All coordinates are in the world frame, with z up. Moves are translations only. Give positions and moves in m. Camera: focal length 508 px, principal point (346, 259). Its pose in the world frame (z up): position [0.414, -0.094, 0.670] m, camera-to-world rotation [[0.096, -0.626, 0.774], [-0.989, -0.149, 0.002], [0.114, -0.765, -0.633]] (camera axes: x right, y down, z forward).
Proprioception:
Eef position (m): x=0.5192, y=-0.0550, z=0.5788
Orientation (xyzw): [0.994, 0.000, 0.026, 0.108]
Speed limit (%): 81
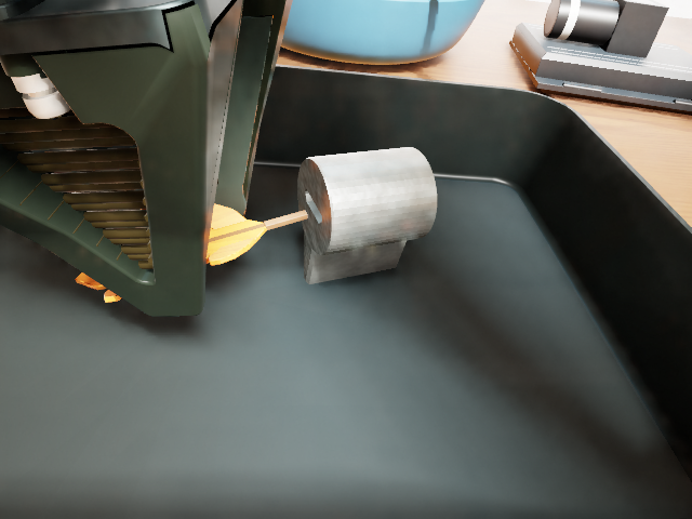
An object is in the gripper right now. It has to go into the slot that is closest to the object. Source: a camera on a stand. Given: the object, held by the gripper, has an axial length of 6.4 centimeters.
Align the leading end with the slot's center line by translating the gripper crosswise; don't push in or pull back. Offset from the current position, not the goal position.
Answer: x=0.0021, y=0.0012, z=0.0004
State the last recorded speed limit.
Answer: 81%
